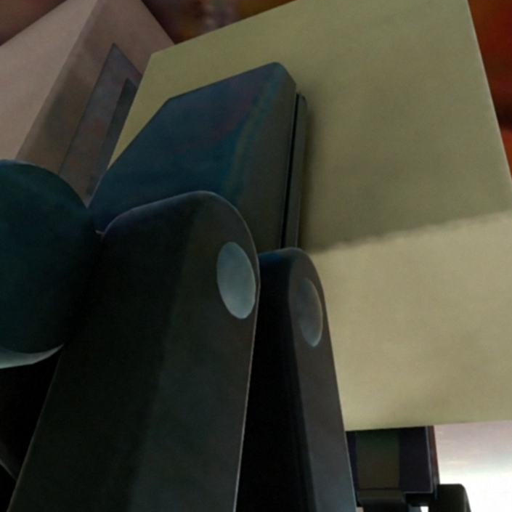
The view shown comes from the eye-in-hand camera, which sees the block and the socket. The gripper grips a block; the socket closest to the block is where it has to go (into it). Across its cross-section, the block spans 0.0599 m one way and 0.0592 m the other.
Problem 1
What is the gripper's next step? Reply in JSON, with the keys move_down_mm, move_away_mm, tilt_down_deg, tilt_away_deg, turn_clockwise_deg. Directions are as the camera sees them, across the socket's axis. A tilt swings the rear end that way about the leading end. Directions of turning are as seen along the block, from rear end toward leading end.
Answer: {"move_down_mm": -3.4, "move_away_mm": 14.8, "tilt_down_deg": -10, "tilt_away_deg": 1, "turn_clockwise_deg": 3}
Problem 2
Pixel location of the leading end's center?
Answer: (199, 249)
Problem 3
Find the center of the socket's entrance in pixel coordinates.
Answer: (188, 238)
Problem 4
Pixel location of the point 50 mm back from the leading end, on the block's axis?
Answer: (440, 200)
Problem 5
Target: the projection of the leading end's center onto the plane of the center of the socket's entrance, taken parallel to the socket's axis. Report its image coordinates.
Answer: (163, 265)
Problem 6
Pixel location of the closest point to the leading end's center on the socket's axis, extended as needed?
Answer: (221, 224)
